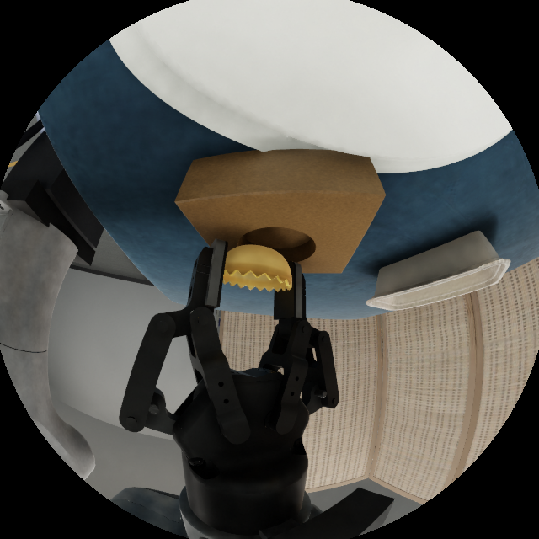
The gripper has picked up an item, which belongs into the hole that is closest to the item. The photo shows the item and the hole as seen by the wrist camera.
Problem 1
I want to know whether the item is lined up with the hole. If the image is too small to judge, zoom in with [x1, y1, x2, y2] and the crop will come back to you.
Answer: [150, 140, 340, 330]
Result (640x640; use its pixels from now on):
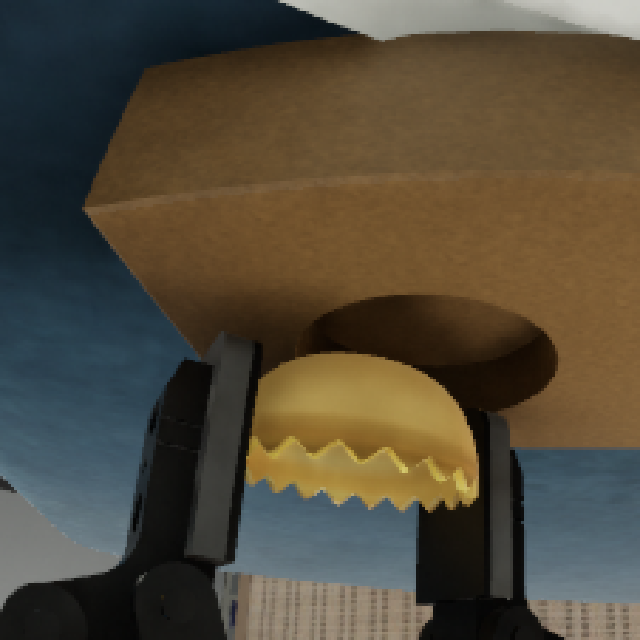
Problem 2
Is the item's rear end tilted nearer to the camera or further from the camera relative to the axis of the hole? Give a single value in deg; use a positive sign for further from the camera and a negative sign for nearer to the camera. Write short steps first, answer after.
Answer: If it were straight, the item would be seen about 64° from end-on
It's seen about 70° from end-on
Its rear end leans 70 - 64 = 6° further from the camera, so its leading end points nearer to the camera
Final answer: 6
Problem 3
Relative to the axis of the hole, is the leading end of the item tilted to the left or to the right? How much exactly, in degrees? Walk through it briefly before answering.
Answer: Leading end at (362, 376)
20 mm back along its center line: (347, 480)
If it were straight, that would be at (353, 477)
The difference has a component of 6.6 px to the left
At about 5.59 px/mm, that's 6.6 / 5.59 = 1.2 mm
Its rear end leans asin(1.2 / 20) = 3° that way, so its leading end points to the right
Final answer: 3° right
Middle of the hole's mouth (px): (426, 366)
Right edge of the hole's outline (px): (554, 376)
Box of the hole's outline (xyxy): [296, 293, 558, 417]
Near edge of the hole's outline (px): (437, 294)
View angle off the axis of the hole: 63°
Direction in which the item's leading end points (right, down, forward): [0.11, -0.96, 0.26]
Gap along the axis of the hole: 2.1 mm
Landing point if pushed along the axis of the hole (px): (362, 366)
